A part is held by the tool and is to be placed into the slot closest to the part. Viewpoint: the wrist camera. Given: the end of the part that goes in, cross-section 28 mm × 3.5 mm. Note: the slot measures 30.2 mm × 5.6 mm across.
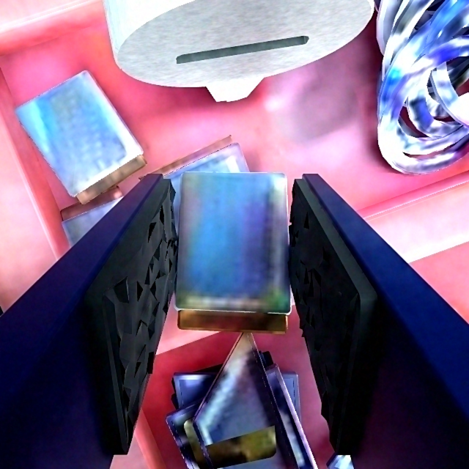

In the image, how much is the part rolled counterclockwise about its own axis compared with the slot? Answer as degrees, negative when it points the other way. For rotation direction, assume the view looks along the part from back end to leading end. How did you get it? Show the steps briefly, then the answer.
Across its leading end, its midline runs from [182, 168] to [286, 173]
Matched to the slot, that would run from [182, 170] to [287, 171]
So it's rolled about 5° clockwise
Answer: -5

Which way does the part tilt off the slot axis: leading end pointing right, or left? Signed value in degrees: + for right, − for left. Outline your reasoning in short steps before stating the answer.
Leading end at [235, 170]
30 mm back along its center line: [234, 287]
If it were straight, that would be at [253, 282]
The difference has a component of 16.8 px left
At about 3.92 px/mm, that's 16.8 / 3.92 = 4.3 mm
Its back end leans asin(4.3 / 30) = 8° that way, so its leading end points right
Answer: 8

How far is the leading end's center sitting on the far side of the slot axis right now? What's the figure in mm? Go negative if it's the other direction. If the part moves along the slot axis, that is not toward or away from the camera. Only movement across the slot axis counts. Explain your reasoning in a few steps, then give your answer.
Leading end at [235, 170], slot at [242, 49]
Gap along the axis ≈ 25.7 mm
Pushed straight in, it lands at [218, 68]
Its miss has a component of 14.1 px farther from the camera
Scale that way ≈ 1.36 px/mm
Offset = 14.1 / 1.36 = 10.4 mm
Answer: 10.4

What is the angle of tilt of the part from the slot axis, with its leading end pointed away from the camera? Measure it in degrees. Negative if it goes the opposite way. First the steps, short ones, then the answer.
If it were straight, the part would be seen about 88° from end-on
It's seen about 67° from end-on
Its back end leans 88 - 67 = 21° closer to the camera, so its leading end points farther from the camera
Answer: 21

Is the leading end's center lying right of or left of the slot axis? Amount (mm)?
6.3 mm left

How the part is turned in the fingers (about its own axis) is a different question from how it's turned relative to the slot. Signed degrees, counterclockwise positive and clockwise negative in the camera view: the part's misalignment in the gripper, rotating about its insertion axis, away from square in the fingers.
-7°

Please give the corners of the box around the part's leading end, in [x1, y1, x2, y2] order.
[182, 166, 286, 175]
